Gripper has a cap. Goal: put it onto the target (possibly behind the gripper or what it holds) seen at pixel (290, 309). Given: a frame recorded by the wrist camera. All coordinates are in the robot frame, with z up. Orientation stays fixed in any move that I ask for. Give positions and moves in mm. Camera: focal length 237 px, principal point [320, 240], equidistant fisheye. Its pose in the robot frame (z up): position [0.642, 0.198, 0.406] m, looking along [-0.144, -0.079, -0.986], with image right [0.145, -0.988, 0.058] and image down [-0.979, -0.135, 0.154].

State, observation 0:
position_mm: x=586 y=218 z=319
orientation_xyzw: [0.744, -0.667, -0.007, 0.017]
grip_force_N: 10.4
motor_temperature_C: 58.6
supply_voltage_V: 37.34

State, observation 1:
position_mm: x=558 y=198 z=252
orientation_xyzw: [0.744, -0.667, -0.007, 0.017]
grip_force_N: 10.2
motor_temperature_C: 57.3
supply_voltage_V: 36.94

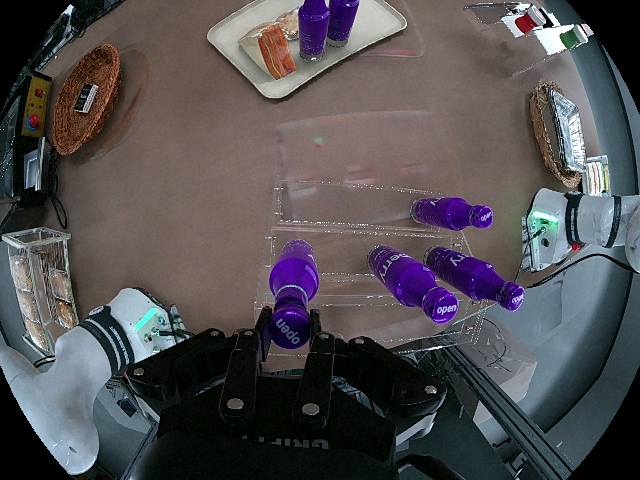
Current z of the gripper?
252 mm

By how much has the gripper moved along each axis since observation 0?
x=-28 y=-20 z=-67

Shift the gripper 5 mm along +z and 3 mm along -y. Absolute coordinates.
x=558 y=195 z=257
